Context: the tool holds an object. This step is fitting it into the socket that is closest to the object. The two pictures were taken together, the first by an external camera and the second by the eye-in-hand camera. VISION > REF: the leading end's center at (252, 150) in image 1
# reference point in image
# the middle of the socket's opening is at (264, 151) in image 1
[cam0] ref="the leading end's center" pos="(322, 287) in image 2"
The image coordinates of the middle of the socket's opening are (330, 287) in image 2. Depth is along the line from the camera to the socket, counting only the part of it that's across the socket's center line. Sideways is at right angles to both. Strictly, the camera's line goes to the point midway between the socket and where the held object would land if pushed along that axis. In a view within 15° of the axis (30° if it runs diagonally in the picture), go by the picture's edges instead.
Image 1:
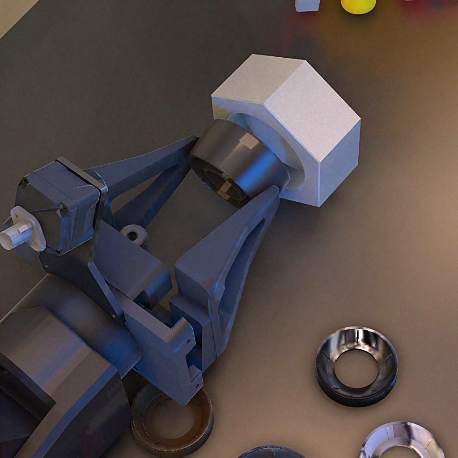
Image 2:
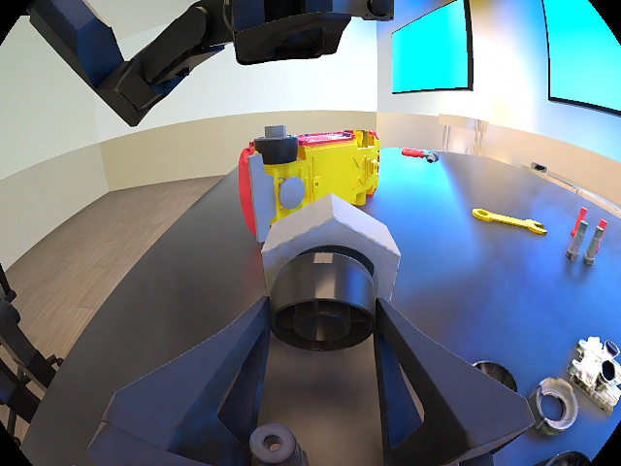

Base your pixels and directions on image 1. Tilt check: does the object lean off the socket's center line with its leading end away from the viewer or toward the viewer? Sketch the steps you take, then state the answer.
If it were straight, the object would be seen about 64° from end-on
It's seen about 74° from end-on
Its rear end leans 74 - 64 = 10° away from the viewer, so its leading end points toward the viewer
So: Toward
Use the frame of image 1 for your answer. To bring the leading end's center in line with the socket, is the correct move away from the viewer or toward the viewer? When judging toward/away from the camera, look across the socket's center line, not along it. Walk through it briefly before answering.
Image 1: leading end at (252, 150), socket at (264, 151)
Image 2: leading end at (322, 287), socket at (330, 287)
Let g be the gap along the axis, d the offset away from image 1's camera, and s the offset to the right in image 1
s ≈ -5.1 mm
In image 1 it looks 3.6 mm out along the axis: 0.9 g + 0.44 d = 3.6
In image 2 it looks -3.4 mm across the axis (right is positive): -0.49 d + 0.87 s = -3.4
Solving: g = 5.0 mm, d = -2.1 mm
So: Away
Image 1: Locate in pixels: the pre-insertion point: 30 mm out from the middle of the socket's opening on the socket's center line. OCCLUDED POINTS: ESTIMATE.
(225, 192)
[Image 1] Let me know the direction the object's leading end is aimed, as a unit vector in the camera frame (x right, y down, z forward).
[0.62, -0.76, 0.21]
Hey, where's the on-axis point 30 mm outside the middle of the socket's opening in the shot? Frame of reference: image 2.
(331, 333)
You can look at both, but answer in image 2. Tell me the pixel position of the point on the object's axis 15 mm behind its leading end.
(322, 314)
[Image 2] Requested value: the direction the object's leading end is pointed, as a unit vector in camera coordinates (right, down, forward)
[0.04, -0.62, 0.78]
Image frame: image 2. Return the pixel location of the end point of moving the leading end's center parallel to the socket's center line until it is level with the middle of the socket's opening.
(322, 280)
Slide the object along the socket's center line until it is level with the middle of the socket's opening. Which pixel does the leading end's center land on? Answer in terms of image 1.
(258, 143)
